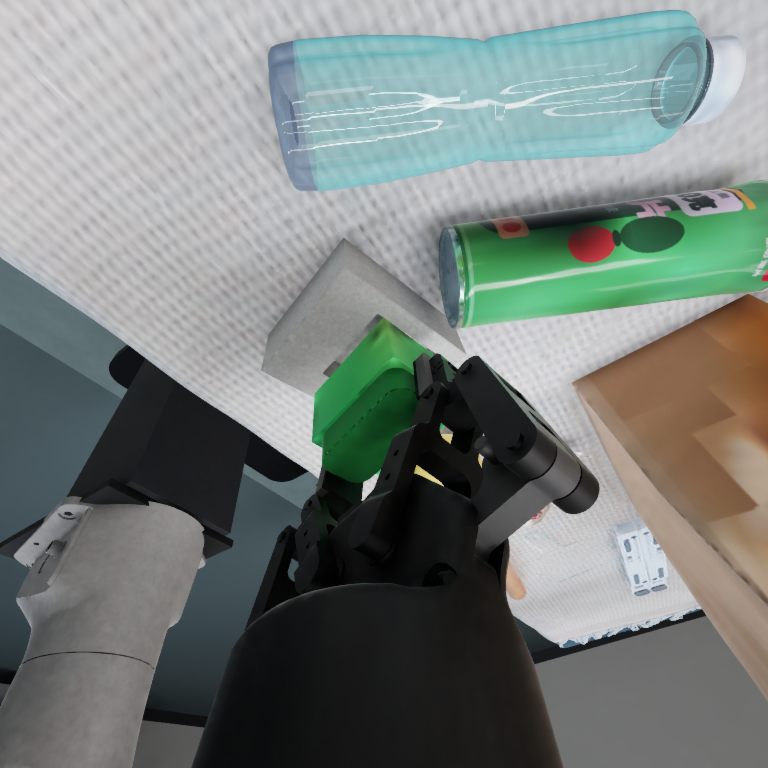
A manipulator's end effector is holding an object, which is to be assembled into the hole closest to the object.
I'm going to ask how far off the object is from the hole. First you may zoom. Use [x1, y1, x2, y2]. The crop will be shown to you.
[160, 60, 530, 430]
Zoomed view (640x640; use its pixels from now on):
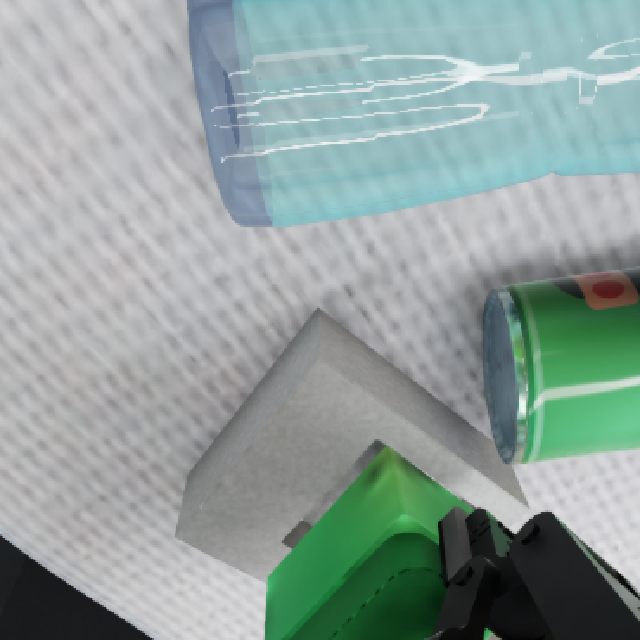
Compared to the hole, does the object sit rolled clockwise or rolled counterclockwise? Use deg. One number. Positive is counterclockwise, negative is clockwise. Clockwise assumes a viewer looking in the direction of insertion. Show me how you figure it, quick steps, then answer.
Across its leading end, its midline runs from (338, 621) to (459, 499)
Matched to the hole, that would run from (339, 621) to (458, 498)
So it's rolled about 1° clockwise
Answer: -1
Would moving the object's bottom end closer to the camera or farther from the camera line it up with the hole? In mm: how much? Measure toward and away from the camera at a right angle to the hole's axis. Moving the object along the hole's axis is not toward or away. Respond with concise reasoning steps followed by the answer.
Leading end at (396, 563), hole at (385, 529)
Gap along the axis ≈ 55.3 mm
Pushed straight in, it lands at (381, 471)
Its miss has a component of 57.7 px closer to the camera
Scale that way ≈ 1.97 px/mm
Offset = 57.7 / 1.97 = 29.3 mm
Answer: 29.3 mm farther
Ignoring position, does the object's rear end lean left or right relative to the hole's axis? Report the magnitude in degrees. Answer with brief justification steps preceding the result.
Leading end at (396, 563)
30 mm back along its center line: (407, 619)
If it were straight, that would be at (406, 627)
The difference has a component of 2.1 px right
At about 3.3 px/mm, that's 2.1 / 3.3 = 0.6 mm
Its rear end leans asin(0.6 / 30) = 1° that way, so its leading end points left
Answer: 1° right
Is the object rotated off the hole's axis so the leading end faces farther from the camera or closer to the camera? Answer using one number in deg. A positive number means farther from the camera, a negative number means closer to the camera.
+6
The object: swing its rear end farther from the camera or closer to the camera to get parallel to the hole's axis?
farther
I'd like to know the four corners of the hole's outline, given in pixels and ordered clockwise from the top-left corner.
(376, 438), (490, 516), (393, 604), (280, 542)
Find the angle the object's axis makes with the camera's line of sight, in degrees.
36
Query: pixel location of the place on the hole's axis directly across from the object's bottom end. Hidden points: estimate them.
(400, 623)
